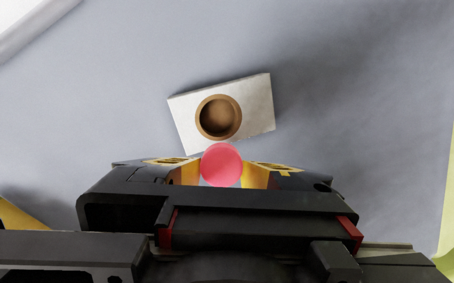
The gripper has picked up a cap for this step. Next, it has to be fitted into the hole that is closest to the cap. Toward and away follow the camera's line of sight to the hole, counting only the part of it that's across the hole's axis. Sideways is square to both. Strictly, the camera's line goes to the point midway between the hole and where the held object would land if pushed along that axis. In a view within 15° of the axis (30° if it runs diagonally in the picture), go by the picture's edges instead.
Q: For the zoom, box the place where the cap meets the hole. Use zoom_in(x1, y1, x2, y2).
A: zoom_in(150, 80, 290, 220)
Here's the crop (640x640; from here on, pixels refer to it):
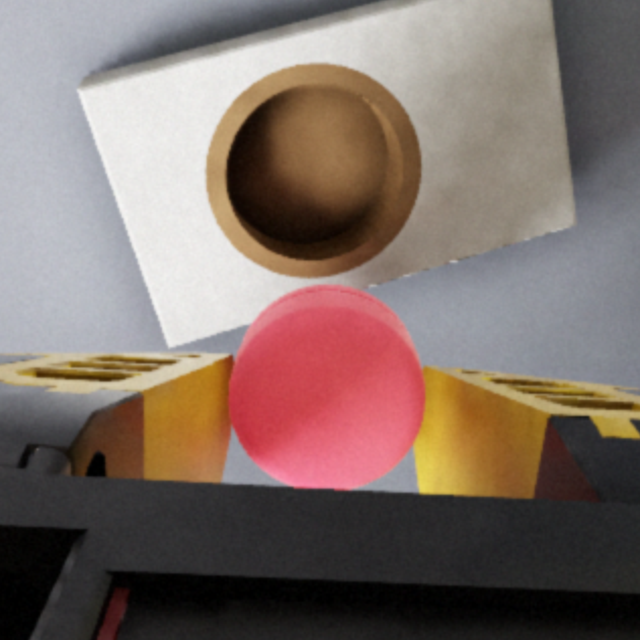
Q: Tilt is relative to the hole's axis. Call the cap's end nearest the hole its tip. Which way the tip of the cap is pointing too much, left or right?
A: It points too much to the right.
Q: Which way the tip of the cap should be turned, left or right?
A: It should be turned to the left.
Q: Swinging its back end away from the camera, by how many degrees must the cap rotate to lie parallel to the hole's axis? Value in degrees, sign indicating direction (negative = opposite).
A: 12
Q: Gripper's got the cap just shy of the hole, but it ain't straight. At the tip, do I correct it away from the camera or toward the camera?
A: Toward
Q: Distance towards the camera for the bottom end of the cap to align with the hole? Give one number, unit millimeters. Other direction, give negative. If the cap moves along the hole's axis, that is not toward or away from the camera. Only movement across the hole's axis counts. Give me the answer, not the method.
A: 26.7
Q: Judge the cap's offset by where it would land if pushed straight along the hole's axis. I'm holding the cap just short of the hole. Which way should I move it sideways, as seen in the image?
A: Right.
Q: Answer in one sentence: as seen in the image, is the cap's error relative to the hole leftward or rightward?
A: Its error is leftward.
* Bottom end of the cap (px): (327, 369)
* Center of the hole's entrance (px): (316, 175)
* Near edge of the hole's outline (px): (272, 95)
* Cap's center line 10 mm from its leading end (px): (327, 391)
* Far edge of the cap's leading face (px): (368, 442)
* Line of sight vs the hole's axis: 17°
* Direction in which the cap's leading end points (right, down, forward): [-0.03, -0.24, 0.97]
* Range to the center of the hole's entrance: 14.7 cm
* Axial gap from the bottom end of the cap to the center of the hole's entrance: 16.0 mm
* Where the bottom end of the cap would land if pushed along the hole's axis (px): (310, 332)
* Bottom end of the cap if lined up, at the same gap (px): (335, 198)
